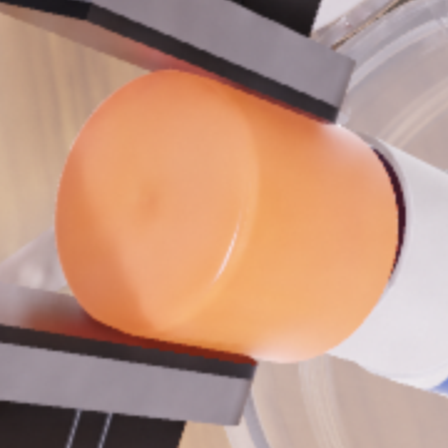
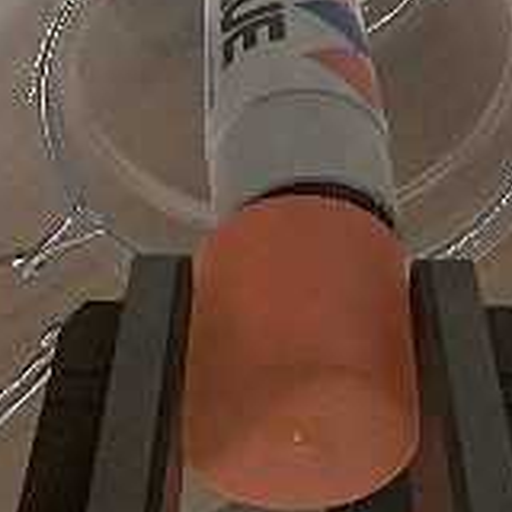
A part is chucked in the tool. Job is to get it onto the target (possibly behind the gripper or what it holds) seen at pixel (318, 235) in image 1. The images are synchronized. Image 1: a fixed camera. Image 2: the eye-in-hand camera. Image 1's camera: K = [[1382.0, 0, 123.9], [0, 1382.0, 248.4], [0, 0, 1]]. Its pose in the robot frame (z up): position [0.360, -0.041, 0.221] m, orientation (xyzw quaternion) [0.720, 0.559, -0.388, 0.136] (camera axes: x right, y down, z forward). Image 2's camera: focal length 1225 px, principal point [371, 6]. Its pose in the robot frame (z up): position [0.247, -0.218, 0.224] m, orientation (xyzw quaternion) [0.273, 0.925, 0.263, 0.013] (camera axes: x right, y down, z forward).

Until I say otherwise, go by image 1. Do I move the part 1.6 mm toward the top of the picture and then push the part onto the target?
Not yet. Tilt the part's tail end 3° toward the top of the picture and 5° away from the viewer, pivoting on its leading end. Then make that move, and slide it straight on.
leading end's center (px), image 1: [292, 240]
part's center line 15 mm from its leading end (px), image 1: [207, 216]
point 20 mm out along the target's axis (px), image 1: [199, 187]
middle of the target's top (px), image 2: [309, 253]
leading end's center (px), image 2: [299, 274]
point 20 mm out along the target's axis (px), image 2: [323, 368]
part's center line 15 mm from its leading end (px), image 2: [300, 370]
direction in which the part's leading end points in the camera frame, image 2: [-0.05, -0.56, 0.83]
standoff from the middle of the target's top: 3.9 mm
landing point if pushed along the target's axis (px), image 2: [297, 254]
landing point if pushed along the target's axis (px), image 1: [314, 248]
